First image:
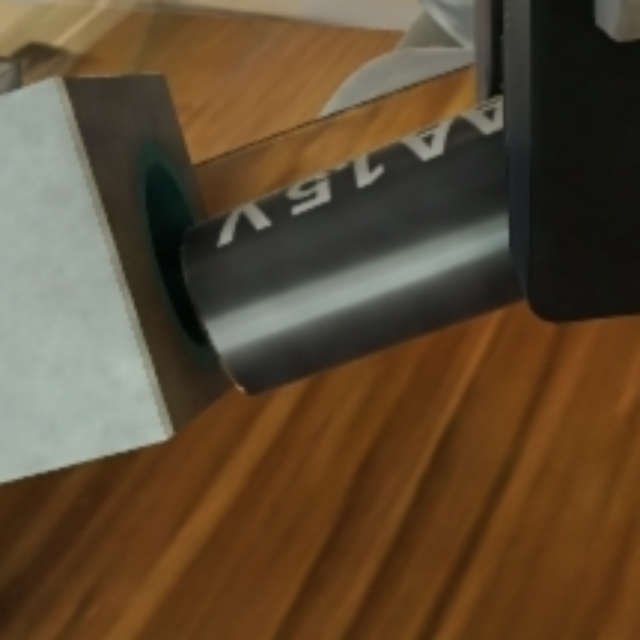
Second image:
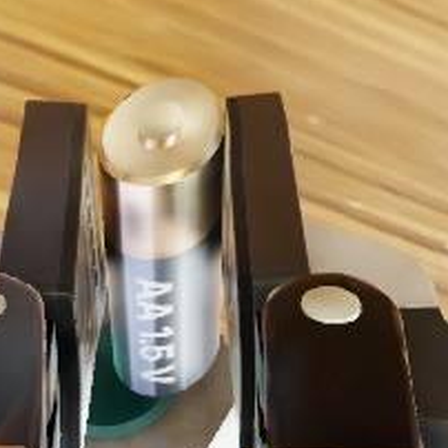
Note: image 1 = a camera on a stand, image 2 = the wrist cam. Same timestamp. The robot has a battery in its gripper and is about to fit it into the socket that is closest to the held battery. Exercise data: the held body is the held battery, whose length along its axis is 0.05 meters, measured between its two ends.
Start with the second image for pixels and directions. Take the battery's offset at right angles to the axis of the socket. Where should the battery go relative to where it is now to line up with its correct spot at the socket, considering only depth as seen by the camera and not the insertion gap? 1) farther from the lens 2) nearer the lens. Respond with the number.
2
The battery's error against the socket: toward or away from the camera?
Away
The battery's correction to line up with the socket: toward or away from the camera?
Toward
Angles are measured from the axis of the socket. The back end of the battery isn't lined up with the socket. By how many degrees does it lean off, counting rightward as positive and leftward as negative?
-4°
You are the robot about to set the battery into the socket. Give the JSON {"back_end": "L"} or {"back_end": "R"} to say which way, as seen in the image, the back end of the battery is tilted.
{"back_end": "L"}
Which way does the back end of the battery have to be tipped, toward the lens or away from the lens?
Away from the lens
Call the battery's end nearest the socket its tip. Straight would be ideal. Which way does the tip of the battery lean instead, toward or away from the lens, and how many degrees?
Away from the lens, 4°
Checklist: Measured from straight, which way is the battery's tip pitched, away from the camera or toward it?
The tip is pitched 4° away from the camera.
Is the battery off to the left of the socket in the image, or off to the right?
It's off to the right.
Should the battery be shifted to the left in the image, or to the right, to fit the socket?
It should be shifted to the left.
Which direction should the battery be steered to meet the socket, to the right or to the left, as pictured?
It should be steered to the left.
